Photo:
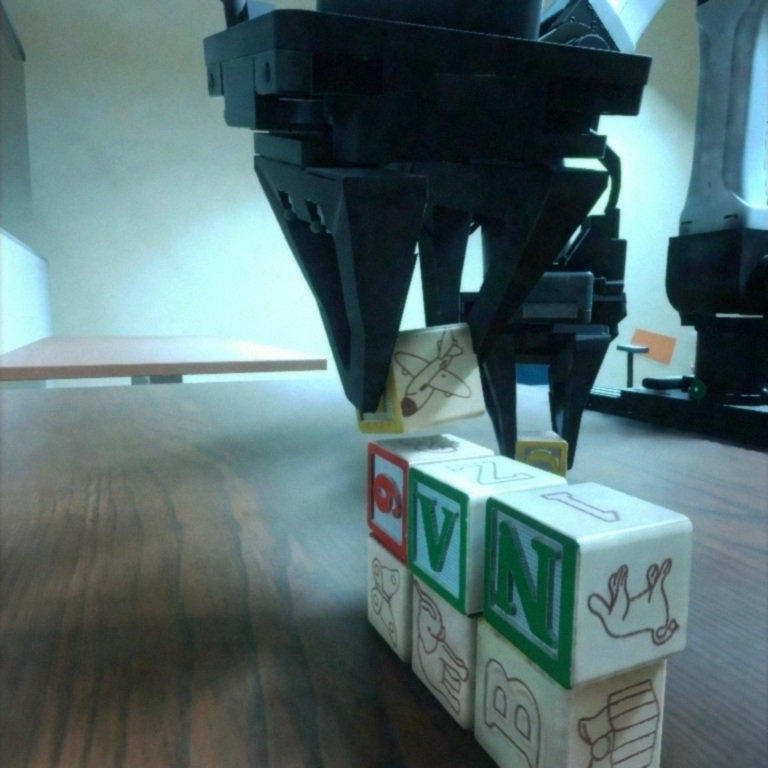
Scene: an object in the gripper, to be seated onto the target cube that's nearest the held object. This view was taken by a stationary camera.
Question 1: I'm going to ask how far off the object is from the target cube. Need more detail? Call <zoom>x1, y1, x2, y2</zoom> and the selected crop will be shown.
<zoom>290, 310, 500, 520</zoom>
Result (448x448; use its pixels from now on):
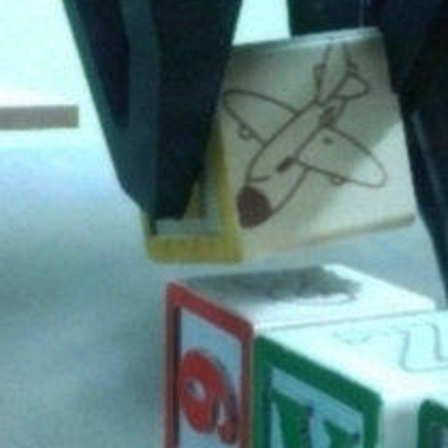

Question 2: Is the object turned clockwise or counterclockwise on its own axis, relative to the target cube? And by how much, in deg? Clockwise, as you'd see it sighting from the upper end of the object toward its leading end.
Counterclockwise, 4.2 degrees

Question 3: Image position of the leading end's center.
[279, 245]

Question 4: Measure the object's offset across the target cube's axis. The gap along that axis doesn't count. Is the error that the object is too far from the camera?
Yes

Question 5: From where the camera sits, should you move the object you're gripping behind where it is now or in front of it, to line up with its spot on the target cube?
In front

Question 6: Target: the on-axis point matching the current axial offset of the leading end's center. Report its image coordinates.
[298, 253]

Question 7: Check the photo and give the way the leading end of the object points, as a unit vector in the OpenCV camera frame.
[0.16, 0.99, 0.01]

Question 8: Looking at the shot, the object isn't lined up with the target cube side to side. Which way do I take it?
Right

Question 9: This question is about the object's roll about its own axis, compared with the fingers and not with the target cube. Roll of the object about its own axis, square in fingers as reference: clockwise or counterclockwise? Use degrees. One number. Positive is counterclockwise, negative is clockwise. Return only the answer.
0.8

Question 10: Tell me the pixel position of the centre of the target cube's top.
[297, 287]

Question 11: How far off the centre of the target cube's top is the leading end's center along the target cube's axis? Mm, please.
5.2 mm

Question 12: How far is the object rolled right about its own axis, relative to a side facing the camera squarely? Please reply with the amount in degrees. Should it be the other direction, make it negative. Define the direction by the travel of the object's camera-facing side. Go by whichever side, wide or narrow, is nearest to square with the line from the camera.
30.6

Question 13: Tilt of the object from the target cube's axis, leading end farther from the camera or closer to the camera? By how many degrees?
Closer, 5.6 degrees

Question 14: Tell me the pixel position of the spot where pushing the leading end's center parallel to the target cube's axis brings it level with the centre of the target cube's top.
[278, 279]

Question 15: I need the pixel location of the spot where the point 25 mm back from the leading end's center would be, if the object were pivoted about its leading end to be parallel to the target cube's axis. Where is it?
[281, 80]

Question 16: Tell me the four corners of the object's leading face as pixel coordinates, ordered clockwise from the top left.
[147, 264], [309, 230], [419, 226], [241, 265]

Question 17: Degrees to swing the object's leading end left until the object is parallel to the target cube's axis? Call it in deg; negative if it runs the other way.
10.3

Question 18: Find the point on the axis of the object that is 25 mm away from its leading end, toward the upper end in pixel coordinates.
[252, 82]
